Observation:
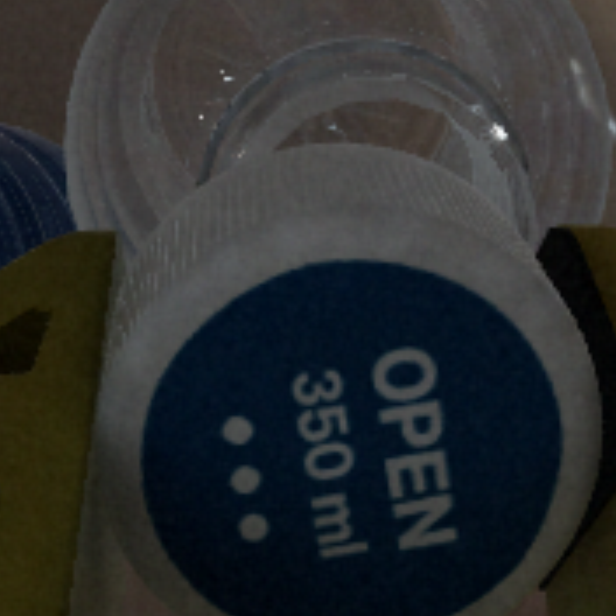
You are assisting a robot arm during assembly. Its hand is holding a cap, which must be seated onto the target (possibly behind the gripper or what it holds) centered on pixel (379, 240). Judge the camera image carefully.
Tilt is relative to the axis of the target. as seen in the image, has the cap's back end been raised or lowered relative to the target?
it's been lowered.
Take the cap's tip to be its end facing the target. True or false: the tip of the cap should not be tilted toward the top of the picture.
True
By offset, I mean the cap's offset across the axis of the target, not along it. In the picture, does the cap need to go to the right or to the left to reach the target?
It needs to go to the right.
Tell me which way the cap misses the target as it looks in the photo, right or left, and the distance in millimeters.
Left, 4.5 millimeters
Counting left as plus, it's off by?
4.5 mm
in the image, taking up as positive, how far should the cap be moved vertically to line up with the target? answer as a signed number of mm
+5.0 mm
